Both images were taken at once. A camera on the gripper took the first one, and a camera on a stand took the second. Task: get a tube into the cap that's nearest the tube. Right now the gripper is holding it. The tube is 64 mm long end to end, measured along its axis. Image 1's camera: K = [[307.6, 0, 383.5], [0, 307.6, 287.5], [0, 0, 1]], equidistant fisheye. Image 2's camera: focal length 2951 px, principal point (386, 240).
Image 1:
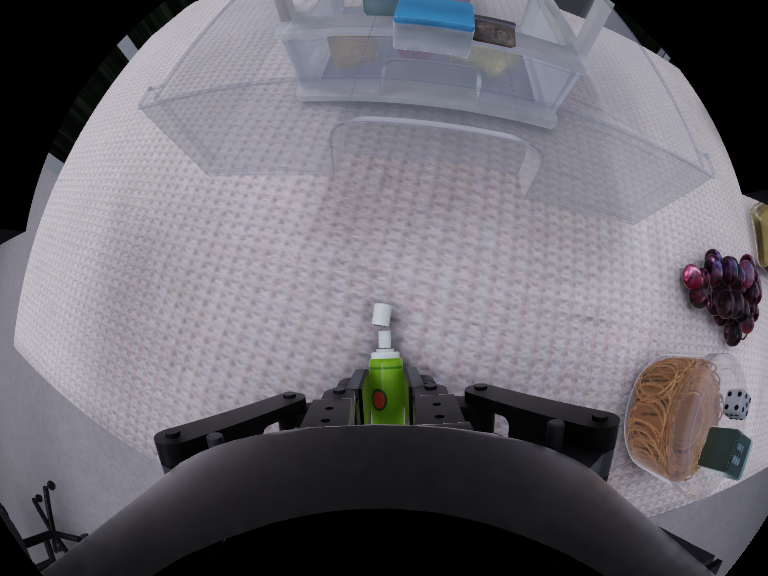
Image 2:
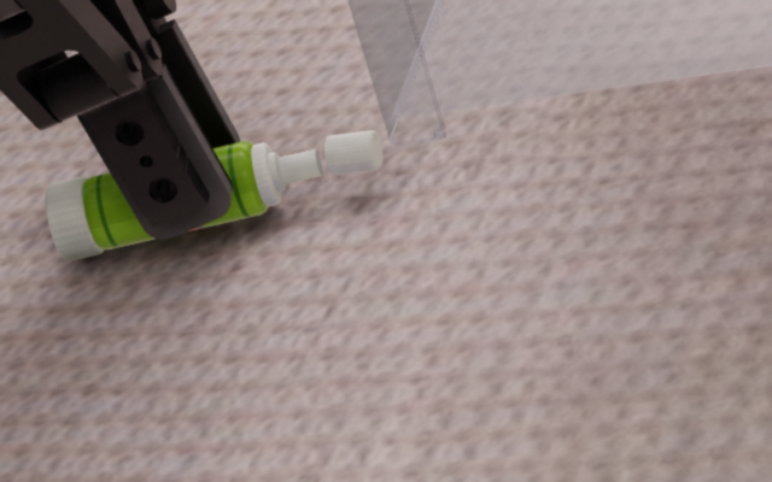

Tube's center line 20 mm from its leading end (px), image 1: (386, 369)
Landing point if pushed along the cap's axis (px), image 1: (385, 326)
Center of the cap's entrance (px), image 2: (331, 155)
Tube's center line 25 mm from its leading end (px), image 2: (216, 186)
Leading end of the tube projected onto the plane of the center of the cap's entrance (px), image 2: (329, 161)
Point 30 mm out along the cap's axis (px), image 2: (211, 170)
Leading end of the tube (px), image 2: (319, 162)
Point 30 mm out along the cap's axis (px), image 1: (371, 382)
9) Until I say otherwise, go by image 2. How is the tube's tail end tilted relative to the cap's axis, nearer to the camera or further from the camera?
Nearer
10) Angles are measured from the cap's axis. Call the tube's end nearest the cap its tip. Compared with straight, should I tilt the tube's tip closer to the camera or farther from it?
Closer to the camera.
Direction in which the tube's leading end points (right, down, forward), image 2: [0.96, -0.22, -0.15]
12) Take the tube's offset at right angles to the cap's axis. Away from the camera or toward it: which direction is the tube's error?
Toward the camera.
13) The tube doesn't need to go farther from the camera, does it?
Yes, it does.
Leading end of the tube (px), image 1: (384, 331)
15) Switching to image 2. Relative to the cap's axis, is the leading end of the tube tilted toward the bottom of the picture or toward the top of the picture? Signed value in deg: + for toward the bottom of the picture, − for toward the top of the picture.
-6
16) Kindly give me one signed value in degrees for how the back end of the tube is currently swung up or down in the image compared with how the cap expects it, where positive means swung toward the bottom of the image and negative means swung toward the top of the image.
+6°
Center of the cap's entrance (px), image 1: (380, 325)
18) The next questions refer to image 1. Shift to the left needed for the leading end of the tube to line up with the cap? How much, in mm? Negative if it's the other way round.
3
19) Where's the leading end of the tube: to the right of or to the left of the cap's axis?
Right
